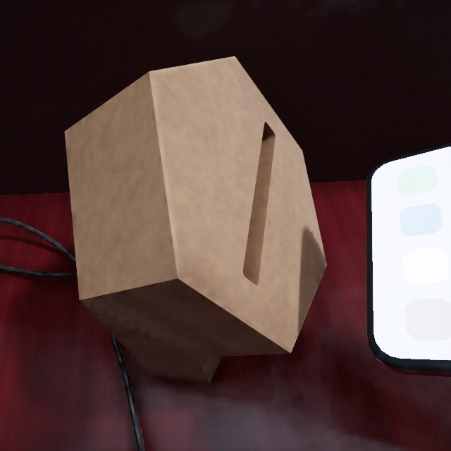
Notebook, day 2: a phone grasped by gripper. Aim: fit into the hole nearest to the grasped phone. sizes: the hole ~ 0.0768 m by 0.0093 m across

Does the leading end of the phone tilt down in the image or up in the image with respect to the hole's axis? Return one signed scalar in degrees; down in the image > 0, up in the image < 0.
-4

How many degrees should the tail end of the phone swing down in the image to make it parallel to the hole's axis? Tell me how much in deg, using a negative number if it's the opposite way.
-4
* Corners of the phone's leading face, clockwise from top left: (364, 172), (371, 185), (374, 358), (365, 350)
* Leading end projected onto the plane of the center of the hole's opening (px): (286, 270)
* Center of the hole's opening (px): (261, 192)

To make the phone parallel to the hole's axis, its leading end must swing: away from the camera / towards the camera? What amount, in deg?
1° towards
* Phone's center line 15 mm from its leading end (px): (417, 249)
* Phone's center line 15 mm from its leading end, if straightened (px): (416, 245)

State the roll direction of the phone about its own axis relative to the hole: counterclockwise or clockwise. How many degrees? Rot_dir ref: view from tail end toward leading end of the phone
2° counterclockwise

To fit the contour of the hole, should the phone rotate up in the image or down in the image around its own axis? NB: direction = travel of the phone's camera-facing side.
Up
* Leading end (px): (369, 254)

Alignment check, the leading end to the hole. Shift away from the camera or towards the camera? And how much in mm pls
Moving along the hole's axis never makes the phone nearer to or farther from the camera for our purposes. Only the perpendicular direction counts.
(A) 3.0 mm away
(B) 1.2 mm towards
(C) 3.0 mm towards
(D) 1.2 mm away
C
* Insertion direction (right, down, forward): [-0.79, 0.24, 0.56]
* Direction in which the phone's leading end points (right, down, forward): [-0.79, 0.17, 0.58]
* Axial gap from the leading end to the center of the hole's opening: 31.9 mm
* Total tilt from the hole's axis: 4°
